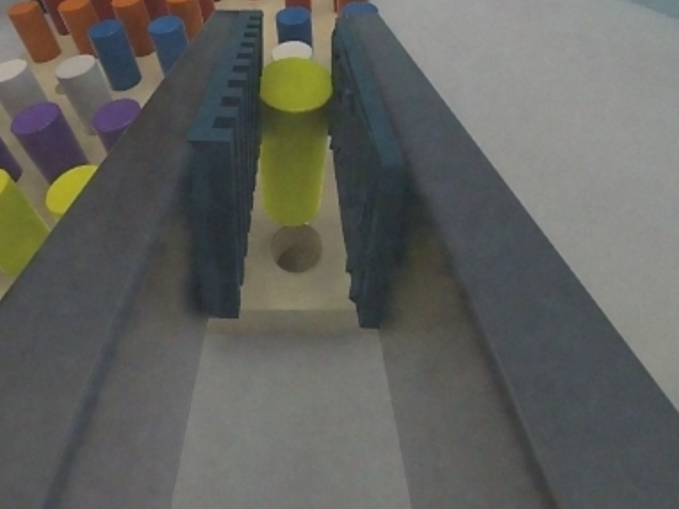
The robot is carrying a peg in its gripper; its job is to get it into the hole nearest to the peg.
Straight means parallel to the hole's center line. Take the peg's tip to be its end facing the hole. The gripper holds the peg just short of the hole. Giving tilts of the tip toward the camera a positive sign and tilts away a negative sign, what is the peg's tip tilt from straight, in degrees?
-6°

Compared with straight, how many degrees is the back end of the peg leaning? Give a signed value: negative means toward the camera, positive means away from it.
-6°

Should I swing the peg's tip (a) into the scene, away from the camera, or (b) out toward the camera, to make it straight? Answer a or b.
b

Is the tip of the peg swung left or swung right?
It's swung left.
